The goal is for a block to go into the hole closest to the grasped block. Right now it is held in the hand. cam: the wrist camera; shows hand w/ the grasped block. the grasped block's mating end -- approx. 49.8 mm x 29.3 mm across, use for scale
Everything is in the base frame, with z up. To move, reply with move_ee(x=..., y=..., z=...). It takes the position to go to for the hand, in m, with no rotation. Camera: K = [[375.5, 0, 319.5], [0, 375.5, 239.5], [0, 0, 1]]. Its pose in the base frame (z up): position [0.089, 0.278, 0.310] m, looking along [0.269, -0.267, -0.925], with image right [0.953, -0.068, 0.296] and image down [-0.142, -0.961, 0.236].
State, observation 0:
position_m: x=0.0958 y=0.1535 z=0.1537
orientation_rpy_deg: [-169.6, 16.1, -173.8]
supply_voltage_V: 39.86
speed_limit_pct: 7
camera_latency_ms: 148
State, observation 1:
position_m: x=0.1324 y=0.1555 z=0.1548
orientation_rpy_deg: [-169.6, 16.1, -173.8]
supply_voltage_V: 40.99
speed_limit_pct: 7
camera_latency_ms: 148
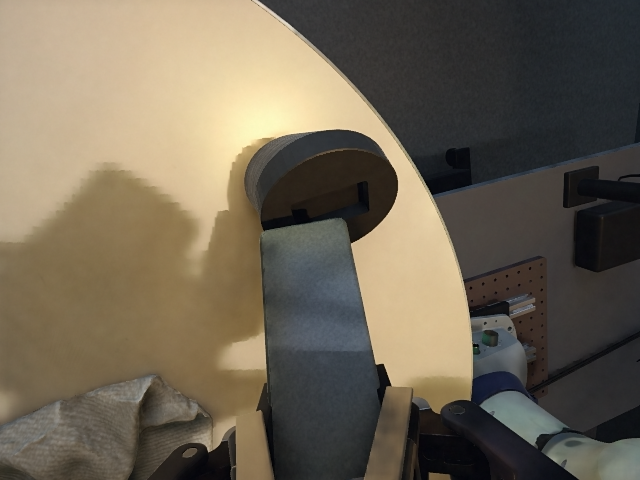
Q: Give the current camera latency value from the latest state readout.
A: 148 ms
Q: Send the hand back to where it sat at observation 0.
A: move_ee(x=0.0958, y=0.1535, z=0.1537)
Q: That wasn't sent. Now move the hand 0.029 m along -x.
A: move_ee(x=0.1034, y=0.1555, z=0.1548)
